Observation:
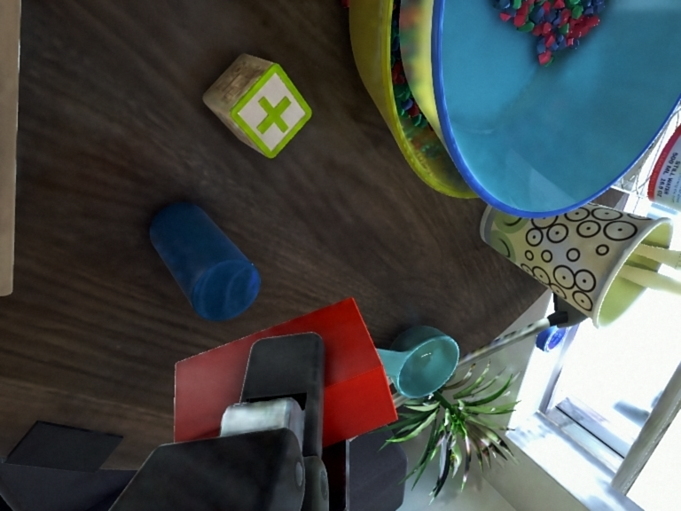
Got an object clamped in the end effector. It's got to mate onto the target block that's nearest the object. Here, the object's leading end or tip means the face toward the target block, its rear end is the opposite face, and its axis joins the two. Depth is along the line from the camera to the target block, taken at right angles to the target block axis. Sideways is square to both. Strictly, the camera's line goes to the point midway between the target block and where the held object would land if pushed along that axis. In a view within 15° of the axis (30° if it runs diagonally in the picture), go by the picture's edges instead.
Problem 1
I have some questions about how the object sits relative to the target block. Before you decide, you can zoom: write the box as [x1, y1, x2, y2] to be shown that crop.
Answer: [80, 150, 380, 450]
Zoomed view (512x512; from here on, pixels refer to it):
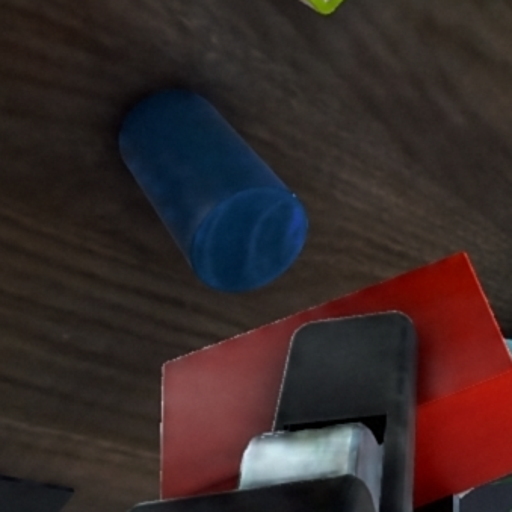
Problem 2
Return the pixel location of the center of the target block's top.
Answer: [252, 241]
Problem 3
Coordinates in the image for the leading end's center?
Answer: [339, 352]
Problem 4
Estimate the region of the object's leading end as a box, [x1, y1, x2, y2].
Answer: [161, 248, 493, 447]
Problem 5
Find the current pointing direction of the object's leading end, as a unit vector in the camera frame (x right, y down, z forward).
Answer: [-0.27, -0.57, 0.78]
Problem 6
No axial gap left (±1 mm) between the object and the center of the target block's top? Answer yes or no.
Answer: No
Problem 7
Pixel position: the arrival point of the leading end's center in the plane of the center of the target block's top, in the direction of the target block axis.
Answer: [252, 240]
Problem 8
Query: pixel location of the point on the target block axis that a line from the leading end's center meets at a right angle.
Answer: [339, 352]
